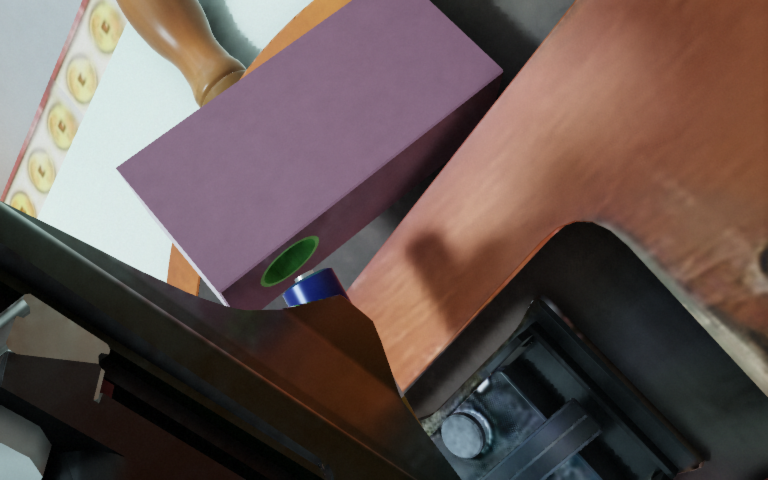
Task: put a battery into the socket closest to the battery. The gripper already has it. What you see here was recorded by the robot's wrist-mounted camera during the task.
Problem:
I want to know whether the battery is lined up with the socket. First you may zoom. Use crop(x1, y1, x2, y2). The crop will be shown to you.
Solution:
crop(210, 200, 360, 350)
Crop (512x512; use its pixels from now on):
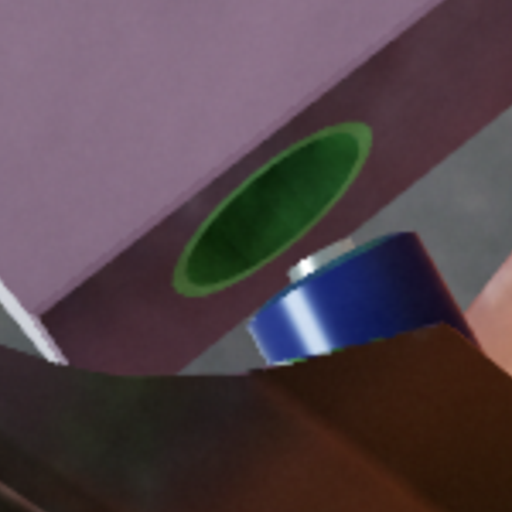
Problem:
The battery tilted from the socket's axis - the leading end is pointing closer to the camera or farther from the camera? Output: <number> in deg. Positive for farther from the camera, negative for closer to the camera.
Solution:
-10.9
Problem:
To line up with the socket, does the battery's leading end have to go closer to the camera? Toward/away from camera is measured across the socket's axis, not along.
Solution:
No
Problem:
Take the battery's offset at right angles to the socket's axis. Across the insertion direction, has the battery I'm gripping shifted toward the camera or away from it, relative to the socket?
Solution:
It has shifted toward the camera.
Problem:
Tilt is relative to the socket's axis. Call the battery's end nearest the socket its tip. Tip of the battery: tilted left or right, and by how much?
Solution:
Right by 11.5°
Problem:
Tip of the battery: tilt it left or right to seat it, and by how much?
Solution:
Left by 11.5°
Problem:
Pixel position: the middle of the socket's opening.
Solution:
x=273, y=210
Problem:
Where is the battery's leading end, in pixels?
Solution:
x=318, y=255
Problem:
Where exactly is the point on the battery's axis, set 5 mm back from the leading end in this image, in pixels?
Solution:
x=352, y=314
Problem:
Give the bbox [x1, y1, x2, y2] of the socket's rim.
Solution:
[185, 133, 359, 286]
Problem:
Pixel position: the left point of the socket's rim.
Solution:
x=189, y=283
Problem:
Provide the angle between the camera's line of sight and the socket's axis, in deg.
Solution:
71.6
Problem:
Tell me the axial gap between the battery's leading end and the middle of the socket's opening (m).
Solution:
0.0079
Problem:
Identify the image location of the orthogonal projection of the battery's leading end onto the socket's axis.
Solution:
x=337, y=283
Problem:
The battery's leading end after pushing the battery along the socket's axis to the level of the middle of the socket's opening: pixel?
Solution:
x=252, y=179
